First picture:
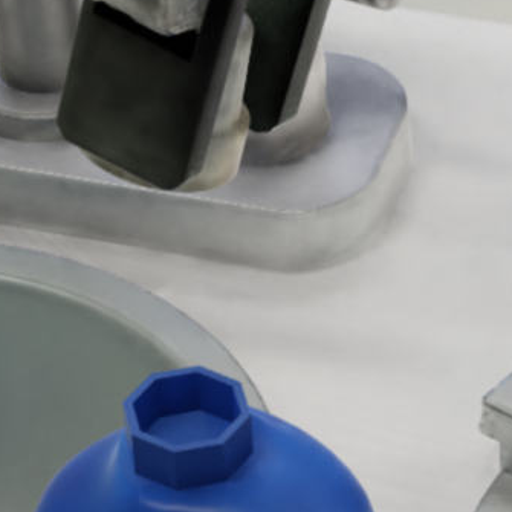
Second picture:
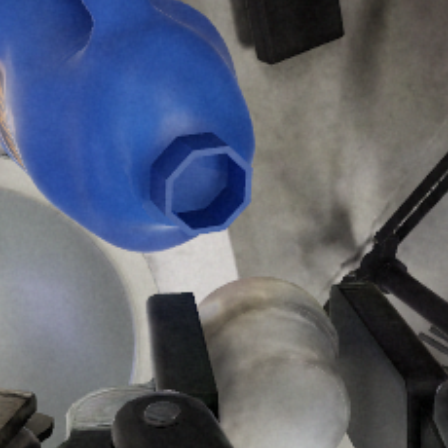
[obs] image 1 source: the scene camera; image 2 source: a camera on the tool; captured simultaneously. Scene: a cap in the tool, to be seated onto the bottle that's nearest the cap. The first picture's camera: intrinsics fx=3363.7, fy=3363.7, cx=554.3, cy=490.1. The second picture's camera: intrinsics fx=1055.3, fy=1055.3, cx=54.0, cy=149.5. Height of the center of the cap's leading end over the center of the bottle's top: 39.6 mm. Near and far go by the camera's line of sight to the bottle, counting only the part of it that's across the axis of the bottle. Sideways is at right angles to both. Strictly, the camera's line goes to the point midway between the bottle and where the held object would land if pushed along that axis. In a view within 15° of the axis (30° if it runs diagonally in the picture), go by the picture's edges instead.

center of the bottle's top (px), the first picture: [186, 407]
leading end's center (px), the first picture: [155, 152]
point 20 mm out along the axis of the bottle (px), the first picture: [177, 308]
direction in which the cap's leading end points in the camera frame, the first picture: [-0.28, 0.82, 0.50]
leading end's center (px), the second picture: [256, 345]
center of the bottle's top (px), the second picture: [209, 192]
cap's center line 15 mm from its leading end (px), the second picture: [273, 388]
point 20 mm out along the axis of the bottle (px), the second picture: [257, 236]
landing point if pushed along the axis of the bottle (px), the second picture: [162, 239]
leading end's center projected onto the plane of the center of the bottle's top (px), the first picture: [173, 352]
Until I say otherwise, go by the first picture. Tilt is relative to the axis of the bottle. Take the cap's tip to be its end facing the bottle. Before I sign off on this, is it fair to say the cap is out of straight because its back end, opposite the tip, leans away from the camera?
Yes
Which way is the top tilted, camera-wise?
Away from the camera.
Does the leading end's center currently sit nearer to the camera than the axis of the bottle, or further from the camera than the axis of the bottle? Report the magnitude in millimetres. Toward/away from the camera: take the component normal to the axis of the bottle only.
further, 13.0 mm
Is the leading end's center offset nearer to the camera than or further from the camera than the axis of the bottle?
further
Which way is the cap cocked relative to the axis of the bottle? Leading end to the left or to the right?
left
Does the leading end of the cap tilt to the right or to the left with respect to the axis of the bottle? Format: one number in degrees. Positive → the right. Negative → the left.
-17.5
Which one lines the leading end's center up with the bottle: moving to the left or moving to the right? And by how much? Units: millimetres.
right, 1.2 mm
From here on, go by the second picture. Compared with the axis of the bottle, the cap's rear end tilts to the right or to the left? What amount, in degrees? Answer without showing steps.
left, 8.3 degrees
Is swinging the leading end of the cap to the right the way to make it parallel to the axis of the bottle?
no
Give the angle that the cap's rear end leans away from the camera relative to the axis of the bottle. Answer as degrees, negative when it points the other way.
-18.2
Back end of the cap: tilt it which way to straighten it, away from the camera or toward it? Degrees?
Away from the camera, 18.2°
